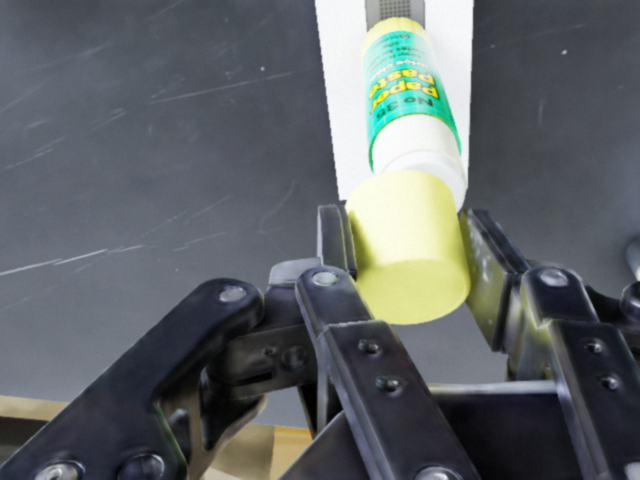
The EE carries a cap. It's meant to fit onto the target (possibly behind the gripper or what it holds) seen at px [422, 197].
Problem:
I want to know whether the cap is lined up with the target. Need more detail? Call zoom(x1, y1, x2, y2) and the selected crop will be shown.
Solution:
zoom(250, 110, 510, 370)
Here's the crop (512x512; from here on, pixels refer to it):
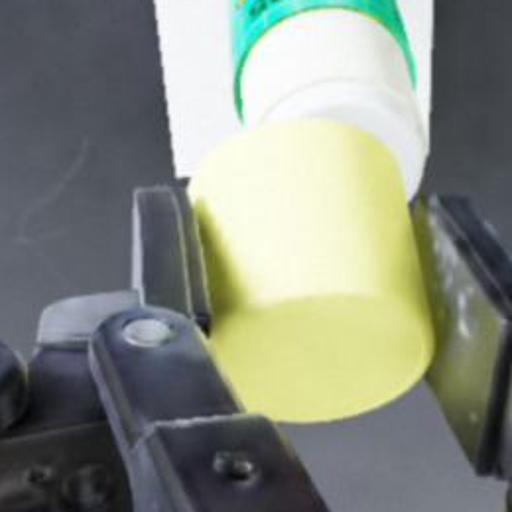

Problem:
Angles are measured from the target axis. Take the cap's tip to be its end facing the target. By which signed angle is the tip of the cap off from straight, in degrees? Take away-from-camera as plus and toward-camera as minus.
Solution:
-12°

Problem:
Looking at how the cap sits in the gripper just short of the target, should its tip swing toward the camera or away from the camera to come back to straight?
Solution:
Its tip should swing 12° away from the camera.

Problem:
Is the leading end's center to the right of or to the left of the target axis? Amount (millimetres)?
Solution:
Left, 7 mm

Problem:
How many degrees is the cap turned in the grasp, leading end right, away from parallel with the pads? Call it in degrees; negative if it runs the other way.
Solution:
1

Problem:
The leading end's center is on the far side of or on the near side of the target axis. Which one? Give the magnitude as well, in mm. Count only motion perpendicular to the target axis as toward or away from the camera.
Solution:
Near side, 3 mm

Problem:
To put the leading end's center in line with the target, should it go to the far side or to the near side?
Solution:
Far side
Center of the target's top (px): (340, 173)
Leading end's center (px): (293, 194)
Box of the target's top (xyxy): [256, 100, 425, 239]
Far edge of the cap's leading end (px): (305, 260)
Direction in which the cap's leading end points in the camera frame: [-0.02, -0.77, 0.64]
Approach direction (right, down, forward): [0.02, -0.62, 0.78]
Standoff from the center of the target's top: 8 mm
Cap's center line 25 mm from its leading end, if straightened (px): (308, 309)
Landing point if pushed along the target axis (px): (289, 162)
